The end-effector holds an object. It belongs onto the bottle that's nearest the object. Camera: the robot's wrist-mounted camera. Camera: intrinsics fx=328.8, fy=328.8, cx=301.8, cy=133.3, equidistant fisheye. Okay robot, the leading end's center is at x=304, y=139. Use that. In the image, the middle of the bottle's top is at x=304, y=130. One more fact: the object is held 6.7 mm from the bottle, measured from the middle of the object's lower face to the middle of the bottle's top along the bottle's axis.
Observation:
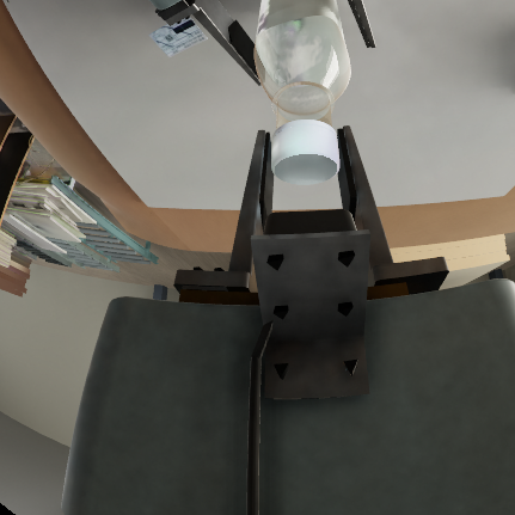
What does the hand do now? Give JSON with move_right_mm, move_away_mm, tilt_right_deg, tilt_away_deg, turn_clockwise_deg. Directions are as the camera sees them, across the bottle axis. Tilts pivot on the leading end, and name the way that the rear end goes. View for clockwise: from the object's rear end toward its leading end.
{"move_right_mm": 0.0, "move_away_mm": 0.1, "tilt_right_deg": -1, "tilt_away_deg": -1, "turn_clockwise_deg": 0}
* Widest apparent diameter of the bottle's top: 56 px
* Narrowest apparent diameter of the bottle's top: 34 px
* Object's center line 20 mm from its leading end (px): x=306, y=169
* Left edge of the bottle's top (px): x=276, y=131
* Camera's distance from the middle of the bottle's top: 19.2 cm
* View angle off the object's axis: 55°
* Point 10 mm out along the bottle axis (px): x=304, y=144
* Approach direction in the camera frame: [-0.02, -0.80, 0.60]
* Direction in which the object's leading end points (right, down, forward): [-0.03, -0.81, 0.58]
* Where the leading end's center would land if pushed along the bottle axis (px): x=304, y=130
